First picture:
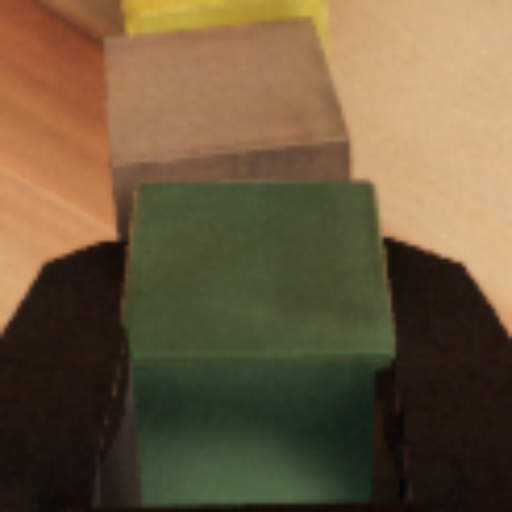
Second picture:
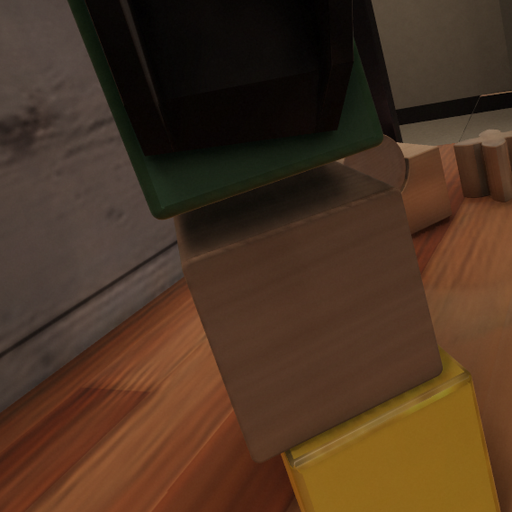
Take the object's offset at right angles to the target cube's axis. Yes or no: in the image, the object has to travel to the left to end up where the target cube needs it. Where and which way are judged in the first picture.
Yes

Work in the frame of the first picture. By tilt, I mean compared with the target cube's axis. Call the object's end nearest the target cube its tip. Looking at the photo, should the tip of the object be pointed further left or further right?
It should be pointed further left.

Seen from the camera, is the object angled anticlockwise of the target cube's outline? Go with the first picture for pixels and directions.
No

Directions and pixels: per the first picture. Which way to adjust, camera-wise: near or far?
Near.

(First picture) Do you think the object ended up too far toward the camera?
No

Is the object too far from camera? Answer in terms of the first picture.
Yes
